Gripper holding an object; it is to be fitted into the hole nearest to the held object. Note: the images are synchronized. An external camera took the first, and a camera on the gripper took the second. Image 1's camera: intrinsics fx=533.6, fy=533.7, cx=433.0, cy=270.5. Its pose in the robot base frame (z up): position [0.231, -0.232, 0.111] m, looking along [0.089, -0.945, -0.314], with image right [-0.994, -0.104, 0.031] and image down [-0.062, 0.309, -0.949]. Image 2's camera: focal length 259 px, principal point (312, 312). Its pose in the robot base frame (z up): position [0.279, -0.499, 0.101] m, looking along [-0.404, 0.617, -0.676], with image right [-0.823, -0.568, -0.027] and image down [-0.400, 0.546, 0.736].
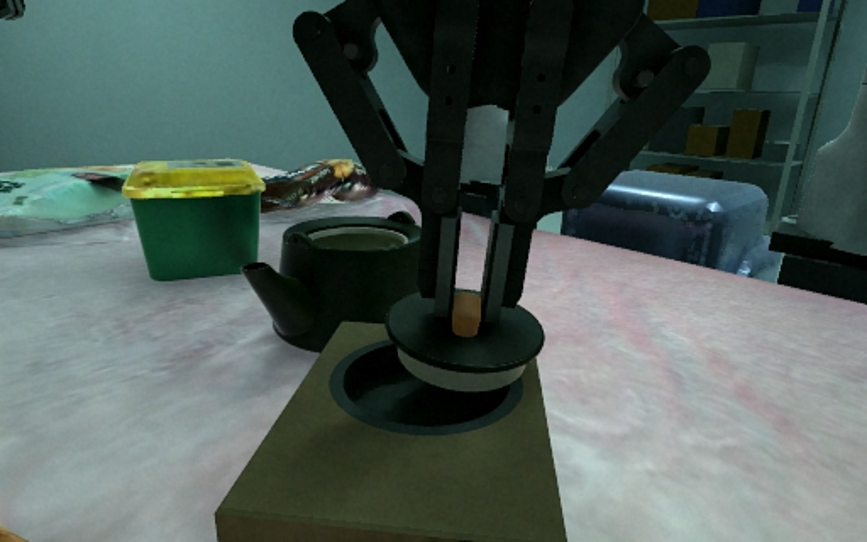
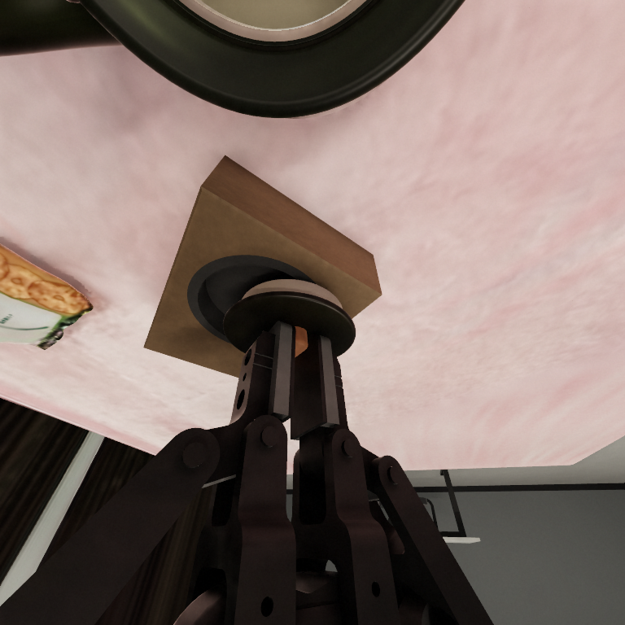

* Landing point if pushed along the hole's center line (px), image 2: (292, 307)
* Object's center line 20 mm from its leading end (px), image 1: (466, 307)
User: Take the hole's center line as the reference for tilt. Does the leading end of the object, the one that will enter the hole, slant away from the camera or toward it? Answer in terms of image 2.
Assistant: toward
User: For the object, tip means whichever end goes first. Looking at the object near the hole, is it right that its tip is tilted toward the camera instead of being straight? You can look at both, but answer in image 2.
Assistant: Yes
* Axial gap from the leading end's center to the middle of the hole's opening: 4 mm
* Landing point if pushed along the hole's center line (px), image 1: (460, 362)
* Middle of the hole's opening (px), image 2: (259, 312)
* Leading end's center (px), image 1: (461, 353)
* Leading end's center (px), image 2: (292, 313)
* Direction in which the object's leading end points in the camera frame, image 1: [-0.08, 0.91, 0.40]
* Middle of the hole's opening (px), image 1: (426, 377)
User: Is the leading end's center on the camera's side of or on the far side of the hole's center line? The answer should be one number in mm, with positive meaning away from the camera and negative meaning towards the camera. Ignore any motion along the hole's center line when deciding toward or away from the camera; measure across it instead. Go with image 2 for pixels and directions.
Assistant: -8
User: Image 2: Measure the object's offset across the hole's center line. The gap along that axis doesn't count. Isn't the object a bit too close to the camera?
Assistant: Yes
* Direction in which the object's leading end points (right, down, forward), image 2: [0.03, -0.80, 0.59]
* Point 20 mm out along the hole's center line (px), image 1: (428, 327)
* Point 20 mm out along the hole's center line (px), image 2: (252, 345)
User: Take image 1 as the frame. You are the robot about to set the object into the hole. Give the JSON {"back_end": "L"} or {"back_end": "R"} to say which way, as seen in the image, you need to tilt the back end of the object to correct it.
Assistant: {"back_end": "L"}
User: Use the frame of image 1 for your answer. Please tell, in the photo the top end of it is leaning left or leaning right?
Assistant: right
